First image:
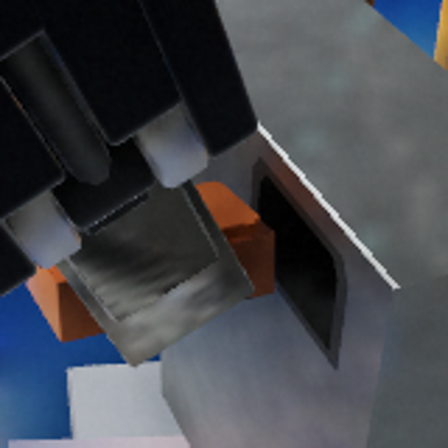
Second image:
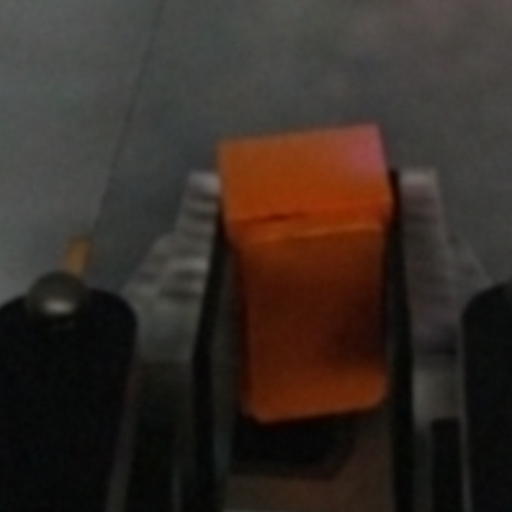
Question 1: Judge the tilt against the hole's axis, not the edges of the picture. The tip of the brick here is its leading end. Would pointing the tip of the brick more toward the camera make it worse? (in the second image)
No
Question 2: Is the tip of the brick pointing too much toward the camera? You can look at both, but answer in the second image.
No
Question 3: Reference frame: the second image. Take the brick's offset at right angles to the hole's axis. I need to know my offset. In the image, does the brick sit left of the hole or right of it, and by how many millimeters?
Right of it, 7.5 mm
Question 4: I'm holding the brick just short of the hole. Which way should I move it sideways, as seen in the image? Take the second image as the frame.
Left.
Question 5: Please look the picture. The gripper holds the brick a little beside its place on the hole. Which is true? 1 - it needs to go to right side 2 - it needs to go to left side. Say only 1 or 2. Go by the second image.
2
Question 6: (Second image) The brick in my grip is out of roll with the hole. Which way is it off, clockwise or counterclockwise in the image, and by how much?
Counterclockwise, by 14°.
